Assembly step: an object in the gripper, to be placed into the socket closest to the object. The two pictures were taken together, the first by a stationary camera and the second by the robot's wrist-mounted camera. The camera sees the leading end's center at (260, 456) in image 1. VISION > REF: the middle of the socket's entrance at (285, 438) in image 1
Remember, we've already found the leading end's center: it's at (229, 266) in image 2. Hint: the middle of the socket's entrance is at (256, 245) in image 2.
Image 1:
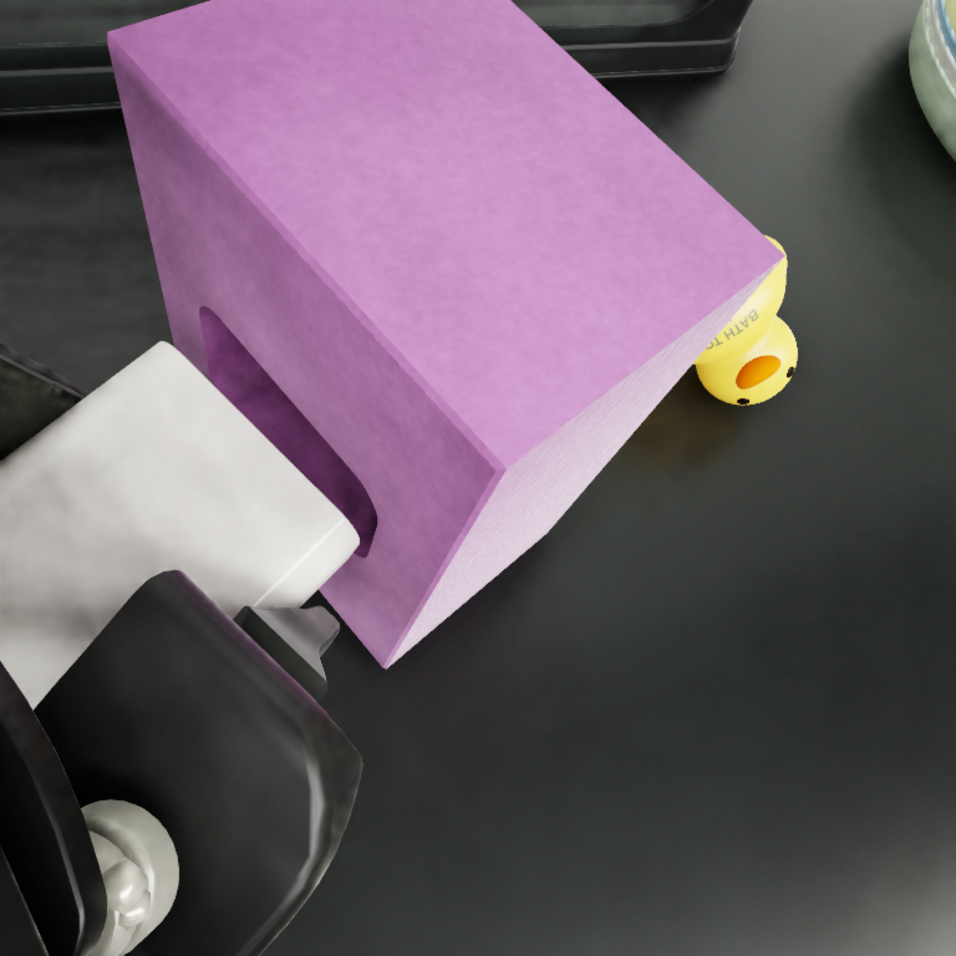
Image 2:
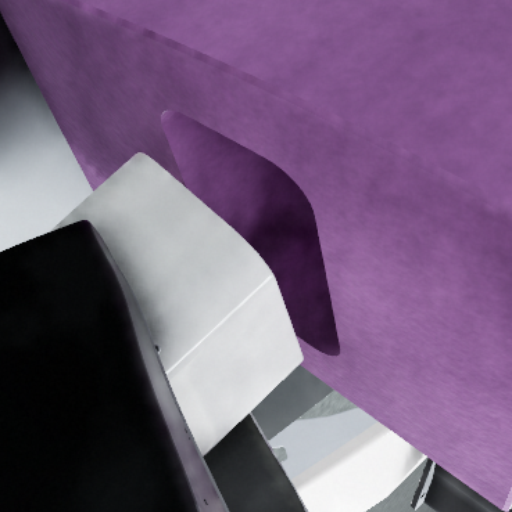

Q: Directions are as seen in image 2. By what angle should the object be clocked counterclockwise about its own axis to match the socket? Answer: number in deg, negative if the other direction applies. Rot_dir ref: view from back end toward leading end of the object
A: +9
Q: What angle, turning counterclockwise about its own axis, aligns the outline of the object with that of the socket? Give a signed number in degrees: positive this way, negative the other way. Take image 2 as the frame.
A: +9
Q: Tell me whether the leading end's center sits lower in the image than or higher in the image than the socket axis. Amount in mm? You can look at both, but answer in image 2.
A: 0.5 mm higher
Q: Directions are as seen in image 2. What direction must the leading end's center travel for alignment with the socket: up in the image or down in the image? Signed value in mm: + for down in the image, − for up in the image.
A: +0.5
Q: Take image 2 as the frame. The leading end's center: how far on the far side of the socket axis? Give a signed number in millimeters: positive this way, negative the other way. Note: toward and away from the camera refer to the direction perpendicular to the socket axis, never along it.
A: +0.5
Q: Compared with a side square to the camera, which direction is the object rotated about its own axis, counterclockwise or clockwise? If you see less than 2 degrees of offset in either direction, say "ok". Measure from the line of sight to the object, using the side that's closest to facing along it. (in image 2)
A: counterclockwise
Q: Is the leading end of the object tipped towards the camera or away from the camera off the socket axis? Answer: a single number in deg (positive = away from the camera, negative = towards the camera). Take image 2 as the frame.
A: -9
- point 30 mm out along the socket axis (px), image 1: (126, 537)
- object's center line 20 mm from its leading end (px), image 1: (166, 537)
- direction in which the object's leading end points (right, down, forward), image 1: [0.65, -0.66, 0.38]
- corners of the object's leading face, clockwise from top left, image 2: (127, 135), (271, 259), (308, 367), (203, 270)
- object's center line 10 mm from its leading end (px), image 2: (181, 311)
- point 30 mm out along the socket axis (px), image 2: (114, 383)
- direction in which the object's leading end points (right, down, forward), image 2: [0.71, -0.69, 0.16]
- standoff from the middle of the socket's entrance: 5.3 mm
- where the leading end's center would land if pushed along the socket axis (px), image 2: (253, 243)
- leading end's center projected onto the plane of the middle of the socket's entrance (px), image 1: (286, 440)
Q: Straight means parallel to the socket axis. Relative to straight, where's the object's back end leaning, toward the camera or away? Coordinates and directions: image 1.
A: It's leaning away from the camera.
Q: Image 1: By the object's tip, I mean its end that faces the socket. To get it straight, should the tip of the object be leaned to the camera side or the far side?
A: Lean it 2° to the far side.
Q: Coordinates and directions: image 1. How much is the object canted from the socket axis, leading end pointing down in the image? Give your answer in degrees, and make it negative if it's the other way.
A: -8
